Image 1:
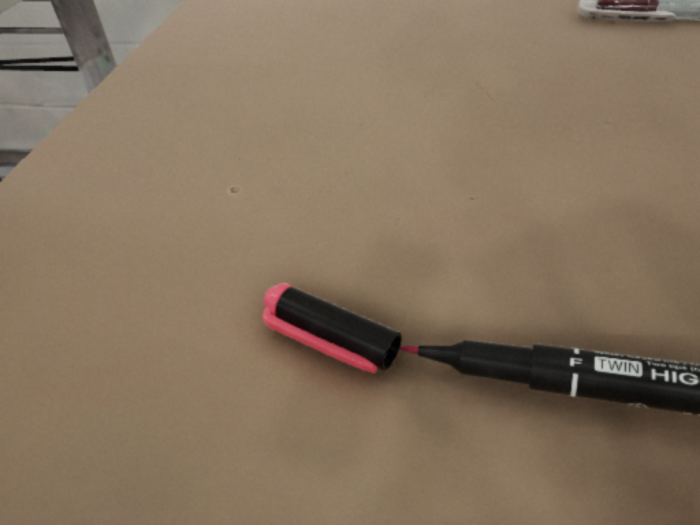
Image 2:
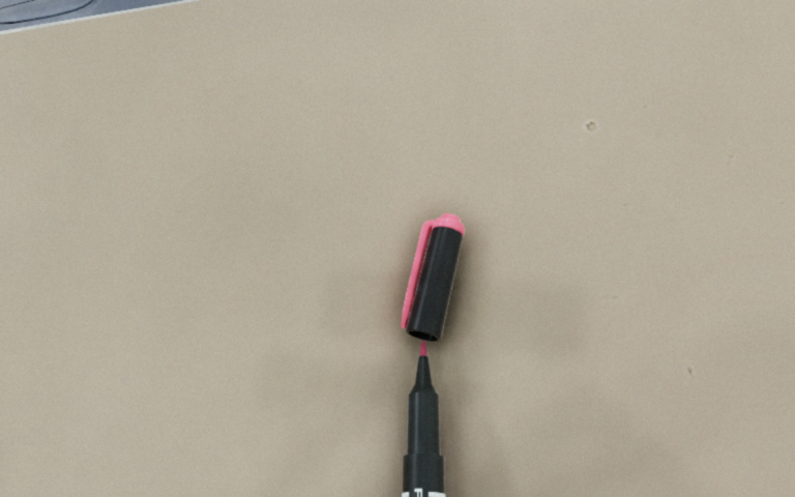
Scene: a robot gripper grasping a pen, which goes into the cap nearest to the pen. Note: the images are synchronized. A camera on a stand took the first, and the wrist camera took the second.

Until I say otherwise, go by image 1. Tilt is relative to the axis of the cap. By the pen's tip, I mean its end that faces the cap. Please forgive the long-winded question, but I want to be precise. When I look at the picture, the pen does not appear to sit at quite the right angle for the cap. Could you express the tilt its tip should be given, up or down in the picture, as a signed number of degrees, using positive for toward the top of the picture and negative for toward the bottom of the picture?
+15.7°

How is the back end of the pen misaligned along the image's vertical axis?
Tilted up

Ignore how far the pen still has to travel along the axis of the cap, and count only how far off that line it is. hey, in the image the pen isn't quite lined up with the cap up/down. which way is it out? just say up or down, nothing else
up

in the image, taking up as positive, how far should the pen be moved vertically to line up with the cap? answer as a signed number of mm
-2 mm

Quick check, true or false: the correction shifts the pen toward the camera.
False
